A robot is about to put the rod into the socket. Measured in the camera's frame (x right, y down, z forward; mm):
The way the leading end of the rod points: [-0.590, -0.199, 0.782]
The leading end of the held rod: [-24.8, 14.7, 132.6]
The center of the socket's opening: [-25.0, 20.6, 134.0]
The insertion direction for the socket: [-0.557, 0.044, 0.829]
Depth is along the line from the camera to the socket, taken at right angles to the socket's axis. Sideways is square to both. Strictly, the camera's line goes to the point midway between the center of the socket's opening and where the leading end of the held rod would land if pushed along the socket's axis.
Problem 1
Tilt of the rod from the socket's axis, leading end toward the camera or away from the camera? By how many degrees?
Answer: Toward, 6 deg
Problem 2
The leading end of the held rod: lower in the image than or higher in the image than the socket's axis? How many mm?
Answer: Higher, 5.6 mm
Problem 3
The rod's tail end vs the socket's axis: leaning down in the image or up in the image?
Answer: Down
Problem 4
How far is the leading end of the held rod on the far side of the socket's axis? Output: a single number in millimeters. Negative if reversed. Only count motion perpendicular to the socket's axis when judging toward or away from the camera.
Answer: -1.9
